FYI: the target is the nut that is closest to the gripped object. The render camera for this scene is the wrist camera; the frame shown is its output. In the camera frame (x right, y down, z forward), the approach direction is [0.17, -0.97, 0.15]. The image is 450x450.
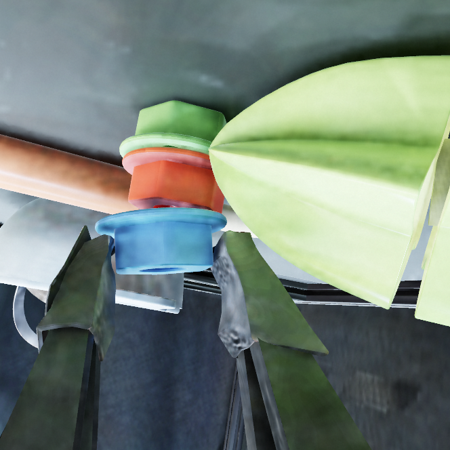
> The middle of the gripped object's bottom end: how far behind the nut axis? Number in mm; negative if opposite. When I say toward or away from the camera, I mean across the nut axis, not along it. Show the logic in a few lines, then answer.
Leading end at [160, 221], nut at [174, 211]
Gap along the axis ≈ 5.2 mm
Pushed straight on, it lands at [163, 201]
Its miss has a component of 7.3 px toward the viewer
Scale that way ≈ 0.79 px/mm
Offset = 7.3 / 0.79 = 9.2 mm
=> -9.2
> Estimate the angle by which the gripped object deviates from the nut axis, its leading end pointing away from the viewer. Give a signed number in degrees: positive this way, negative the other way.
+1
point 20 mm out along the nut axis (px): [163, 280]
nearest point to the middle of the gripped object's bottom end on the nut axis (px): [171, 229]
